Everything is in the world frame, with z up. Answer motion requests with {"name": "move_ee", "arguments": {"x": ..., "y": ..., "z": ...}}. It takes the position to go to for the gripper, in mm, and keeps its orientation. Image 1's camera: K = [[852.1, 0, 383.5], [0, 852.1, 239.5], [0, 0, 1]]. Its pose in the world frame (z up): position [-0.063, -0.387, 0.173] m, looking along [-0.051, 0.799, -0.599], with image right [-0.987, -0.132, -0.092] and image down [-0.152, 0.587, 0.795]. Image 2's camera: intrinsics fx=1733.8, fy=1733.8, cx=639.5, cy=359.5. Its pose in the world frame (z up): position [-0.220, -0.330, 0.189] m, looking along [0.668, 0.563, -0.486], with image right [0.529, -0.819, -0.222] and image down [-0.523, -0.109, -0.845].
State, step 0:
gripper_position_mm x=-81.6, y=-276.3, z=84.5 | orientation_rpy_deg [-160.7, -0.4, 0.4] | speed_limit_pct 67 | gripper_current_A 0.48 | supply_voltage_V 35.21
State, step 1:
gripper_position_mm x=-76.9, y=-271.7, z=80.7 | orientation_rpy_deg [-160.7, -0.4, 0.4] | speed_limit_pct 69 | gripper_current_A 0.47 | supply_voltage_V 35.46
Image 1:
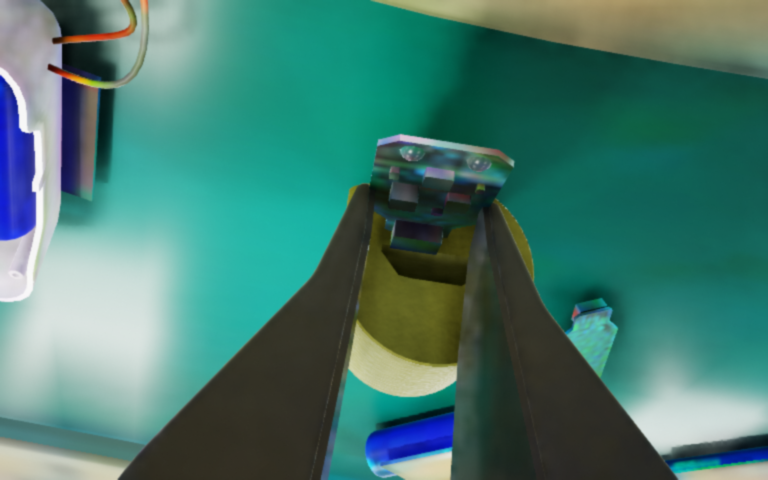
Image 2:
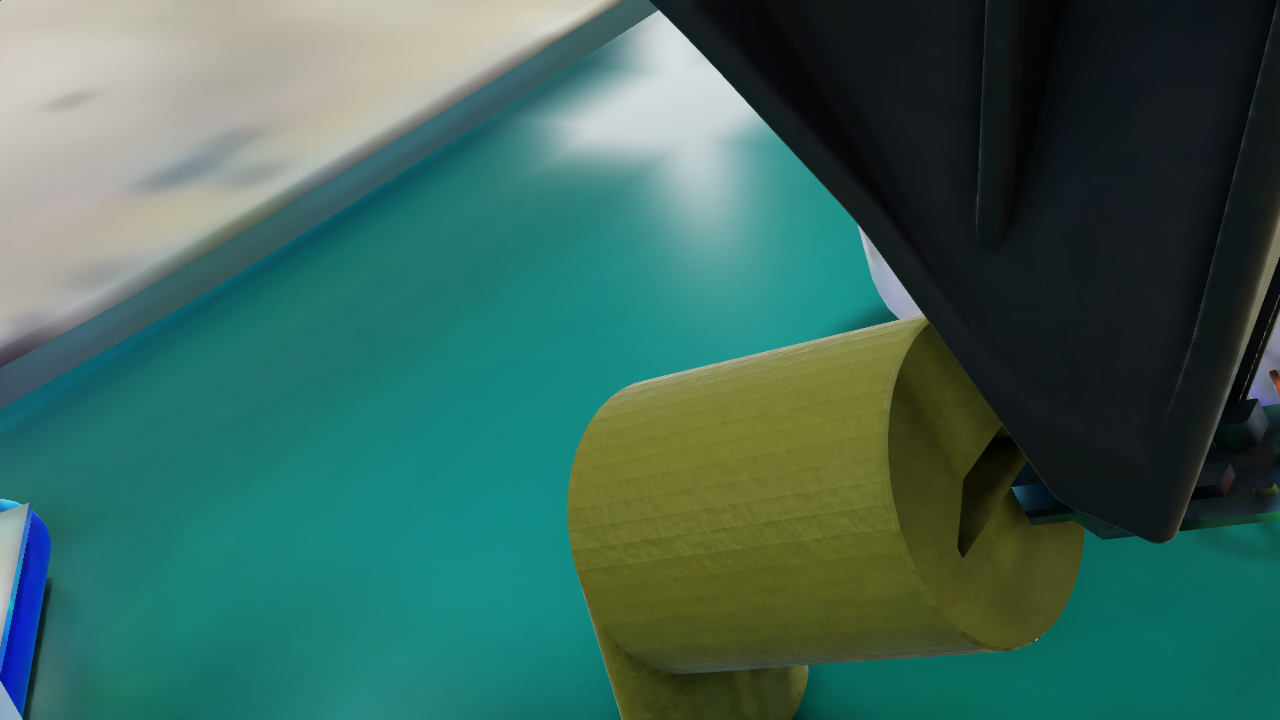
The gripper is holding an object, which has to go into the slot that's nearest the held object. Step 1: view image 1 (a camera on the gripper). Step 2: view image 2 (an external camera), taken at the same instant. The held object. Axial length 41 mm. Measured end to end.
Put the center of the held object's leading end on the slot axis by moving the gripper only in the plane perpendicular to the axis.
{"name": "move_ee", "arguments": {"x": -82.0, "y": -270.3, "z": 84.7}}
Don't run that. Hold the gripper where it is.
{"name": "move_ee", "arguments": {"x": -76.9, "y": -271.7, "z": 80.7}}
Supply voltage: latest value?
35.46 V
